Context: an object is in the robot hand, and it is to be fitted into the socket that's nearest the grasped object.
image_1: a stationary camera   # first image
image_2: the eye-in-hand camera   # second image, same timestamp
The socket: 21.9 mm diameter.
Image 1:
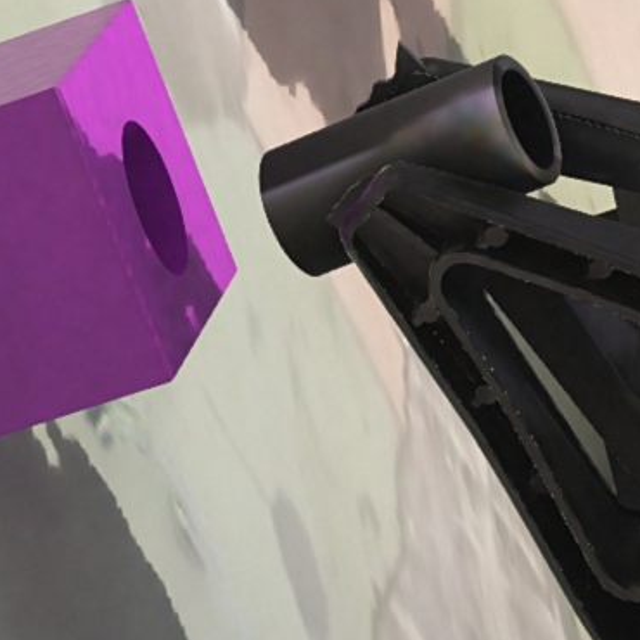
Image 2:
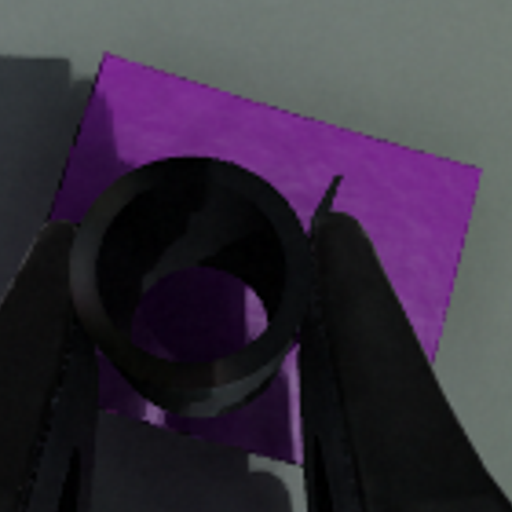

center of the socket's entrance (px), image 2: (230, 283)
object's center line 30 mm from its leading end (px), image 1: (490, 133)
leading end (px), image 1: (292, 213)
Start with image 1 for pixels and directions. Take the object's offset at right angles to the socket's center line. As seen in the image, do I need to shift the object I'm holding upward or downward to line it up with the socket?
upward
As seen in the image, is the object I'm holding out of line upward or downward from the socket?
downward
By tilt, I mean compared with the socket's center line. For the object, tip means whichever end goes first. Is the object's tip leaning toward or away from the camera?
It's leaning away from the camera.
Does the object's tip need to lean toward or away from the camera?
It needs to lean toward the camera.
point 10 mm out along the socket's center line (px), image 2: (240, 279)
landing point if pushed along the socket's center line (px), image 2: (186, 333)
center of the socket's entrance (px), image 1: (155, 198)
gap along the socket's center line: 17.7 mm
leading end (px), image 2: (200, 332)
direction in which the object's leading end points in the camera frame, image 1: [-0.84, 0.34, 0.43]
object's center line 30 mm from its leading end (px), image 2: (192, 282)
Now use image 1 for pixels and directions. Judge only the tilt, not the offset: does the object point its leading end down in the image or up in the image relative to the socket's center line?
down
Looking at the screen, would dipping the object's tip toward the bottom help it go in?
No
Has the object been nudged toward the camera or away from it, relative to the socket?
Toward it
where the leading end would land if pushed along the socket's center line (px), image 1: (170, 254)
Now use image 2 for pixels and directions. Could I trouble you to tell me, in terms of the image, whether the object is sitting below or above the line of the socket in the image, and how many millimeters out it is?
Below, 6.1 mm
